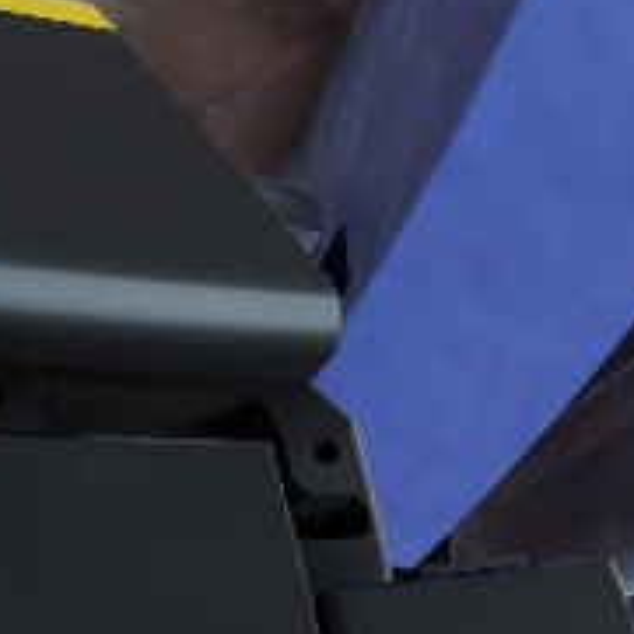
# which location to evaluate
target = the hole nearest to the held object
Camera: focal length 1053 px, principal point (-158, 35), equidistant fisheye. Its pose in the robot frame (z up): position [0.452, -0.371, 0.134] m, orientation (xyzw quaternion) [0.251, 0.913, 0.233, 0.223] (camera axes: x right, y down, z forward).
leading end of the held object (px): (293, 257)
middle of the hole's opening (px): (315, 305)
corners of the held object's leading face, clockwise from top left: (320, 193), (326, 234), (264, 318), (262, 277)
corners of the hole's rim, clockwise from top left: (344, 218), (350, 284), (286, 387), (285, 322)
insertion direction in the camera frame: [0.95, 0.24, -0.18]
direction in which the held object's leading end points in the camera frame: [0.94, 0.32, -0.09]
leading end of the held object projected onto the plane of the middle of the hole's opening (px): (318, 263)
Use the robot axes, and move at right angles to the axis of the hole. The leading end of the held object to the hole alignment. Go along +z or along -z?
+z
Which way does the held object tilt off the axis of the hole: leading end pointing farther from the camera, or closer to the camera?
farther
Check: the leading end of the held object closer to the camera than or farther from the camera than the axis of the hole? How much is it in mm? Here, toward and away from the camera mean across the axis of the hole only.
4 mm farther
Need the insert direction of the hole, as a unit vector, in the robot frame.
[-0.75, 0.66, 0.00]
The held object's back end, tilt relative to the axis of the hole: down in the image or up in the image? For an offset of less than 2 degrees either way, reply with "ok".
up
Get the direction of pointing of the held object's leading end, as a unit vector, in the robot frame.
[-0.66, 0.75, -0.03]
